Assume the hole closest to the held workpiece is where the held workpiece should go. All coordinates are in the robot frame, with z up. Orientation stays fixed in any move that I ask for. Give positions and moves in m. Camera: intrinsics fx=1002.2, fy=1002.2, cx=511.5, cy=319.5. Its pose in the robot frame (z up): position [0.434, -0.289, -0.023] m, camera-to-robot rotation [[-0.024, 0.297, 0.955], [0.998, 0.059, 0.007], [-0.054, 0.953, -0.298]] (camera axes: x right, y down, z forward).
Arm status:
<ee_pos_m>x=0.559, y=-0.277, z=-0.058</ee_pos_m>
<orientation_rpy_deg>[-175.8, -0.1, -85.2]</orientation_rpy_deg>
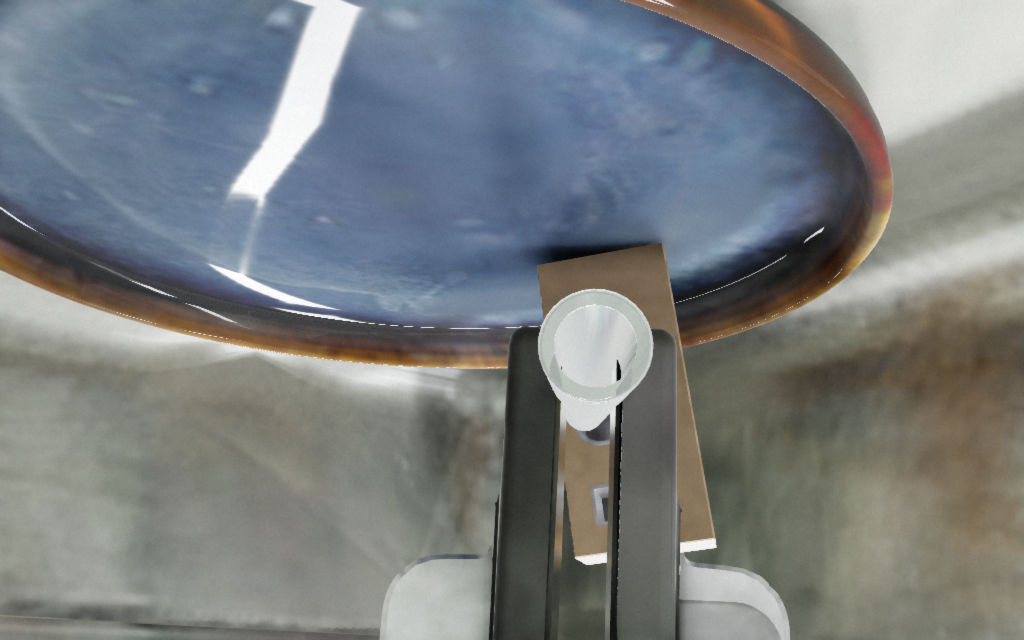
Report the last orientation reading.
[-175.8, -0.1, -85.2]
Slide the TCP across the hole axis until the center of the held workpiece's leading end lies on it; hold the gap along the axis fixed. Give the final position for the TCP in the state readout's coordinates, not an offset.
x=0.558, y=-0.274, z=-0.058
